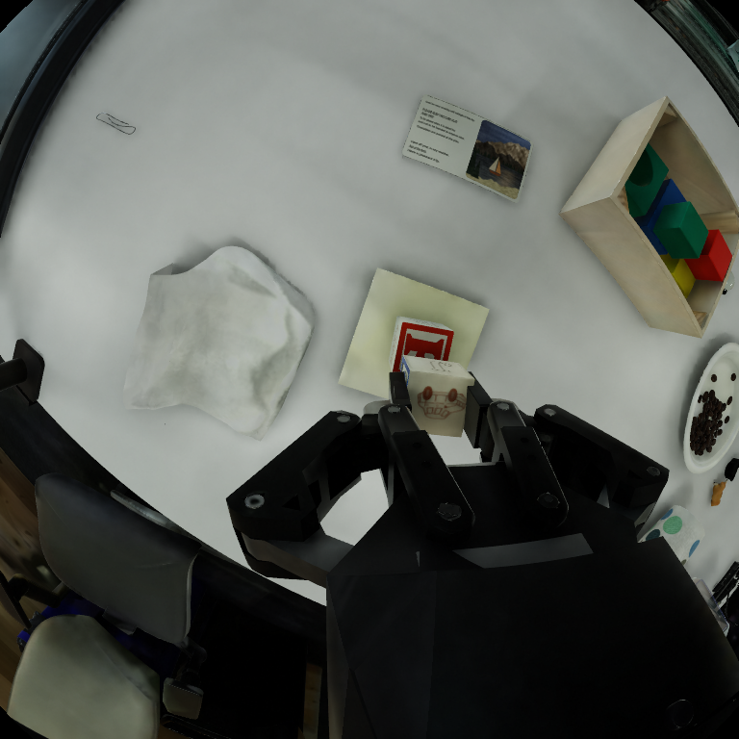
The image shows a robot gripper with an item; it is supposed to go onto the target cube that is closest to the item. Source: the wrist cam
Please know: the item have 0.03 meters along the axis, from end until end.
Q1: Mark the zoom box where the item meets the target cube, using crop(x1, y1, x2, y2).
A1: crop(330, 260, 520, 450)
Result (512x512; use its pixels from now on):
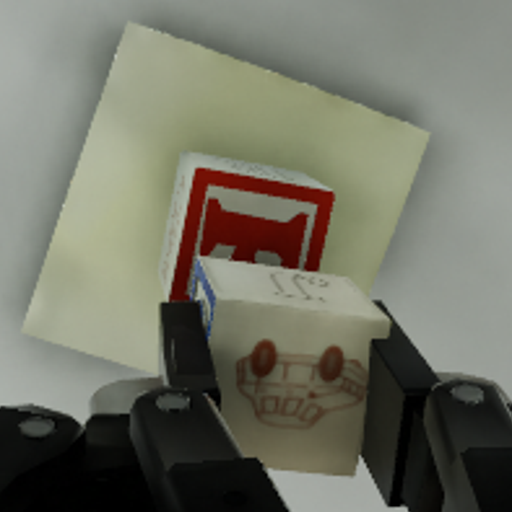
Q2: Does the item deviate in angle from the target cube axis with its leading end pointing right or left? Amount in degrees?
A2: right, 1°
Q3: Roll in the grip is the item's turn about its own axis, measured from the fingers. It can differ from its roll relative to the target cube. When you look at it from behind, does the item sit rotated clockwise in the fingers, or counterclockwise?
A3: clockwise
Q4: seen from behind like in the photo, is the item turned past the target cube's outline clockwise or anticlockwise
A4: anticlockwise
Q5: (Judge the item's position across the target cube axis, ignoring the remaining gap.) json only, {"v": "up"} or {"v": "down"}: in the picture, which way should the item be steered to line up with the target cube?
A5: {"v": "up"}
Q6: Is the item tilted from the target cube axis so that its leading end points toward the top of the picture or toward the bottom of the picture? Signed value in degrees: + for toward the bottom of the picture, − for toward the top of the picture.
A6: -1
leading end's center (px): (259, 336)
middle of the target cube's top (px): (252, 249)
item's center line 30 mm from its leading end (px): (289, 389)
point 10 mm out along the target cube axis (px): (261, 259)
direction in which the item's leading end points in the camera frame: [-0.01, -0.25, 0.97]
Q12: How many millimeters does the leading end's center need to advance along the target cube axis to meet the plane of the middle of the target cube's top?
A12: Can't tell exactly when looking along the axis: roughly 1 to 21 mm. A side view would help.
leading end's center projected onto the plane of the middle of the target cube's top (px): (253, 326)
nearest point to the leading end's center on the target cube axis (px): (259, 256)
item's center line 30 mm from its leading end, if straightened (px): (292, 385)
